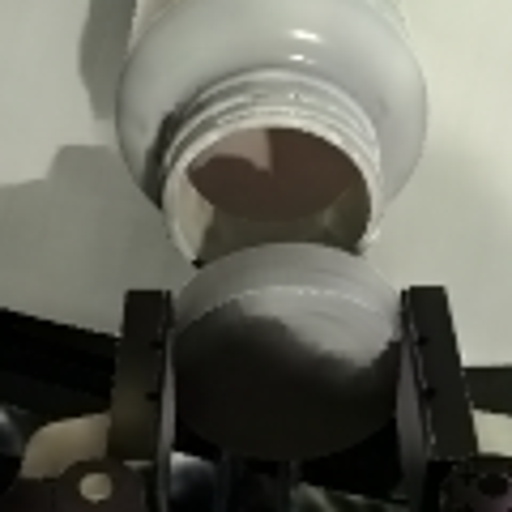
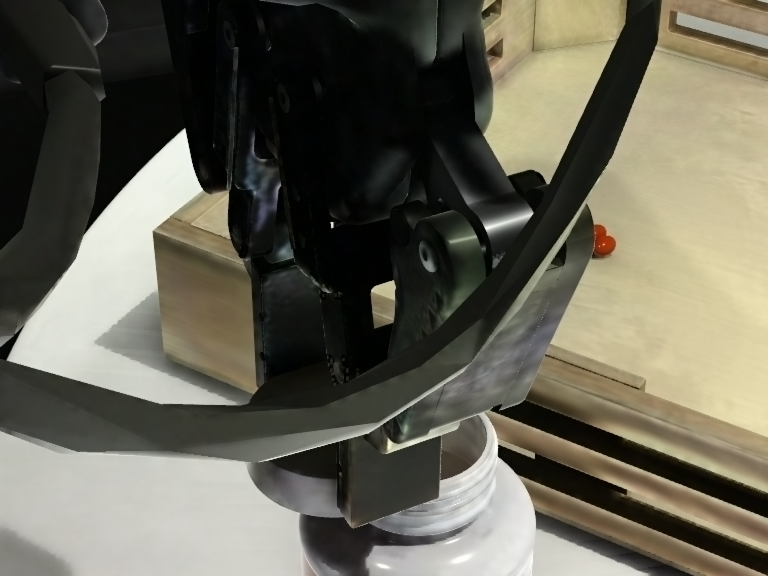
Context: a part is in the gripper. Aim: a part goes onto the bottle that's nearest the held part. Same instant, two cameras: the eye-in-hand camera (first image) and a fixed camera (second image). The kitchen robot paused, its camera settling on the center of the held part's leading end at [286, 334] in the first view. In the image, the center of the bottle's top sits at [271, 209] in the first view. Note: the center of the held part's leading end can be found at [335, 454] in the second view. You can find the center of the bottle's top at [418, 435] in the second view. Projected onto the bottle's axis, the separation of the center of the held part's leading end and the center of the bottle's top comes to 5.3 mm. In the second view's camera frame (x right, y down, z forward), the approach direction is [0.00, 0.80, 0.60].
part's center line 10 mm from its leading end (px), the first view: [287, 376]
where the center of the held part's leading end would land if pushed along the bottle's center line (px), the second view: [336, 471]
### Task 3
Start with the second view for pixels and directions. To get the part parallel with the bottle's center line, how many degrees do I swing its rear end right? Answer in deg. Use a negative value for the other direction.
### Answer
0
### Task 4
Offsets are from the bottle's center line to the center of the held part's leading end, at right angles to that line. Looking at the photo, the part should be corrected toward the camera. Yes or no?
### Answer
No
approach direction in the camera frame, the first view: [0.07, -0.47, 0.88]
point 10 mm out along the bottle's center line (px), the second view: [418, 401]
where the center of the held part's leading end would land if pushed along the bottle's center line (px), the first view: [286, 313]
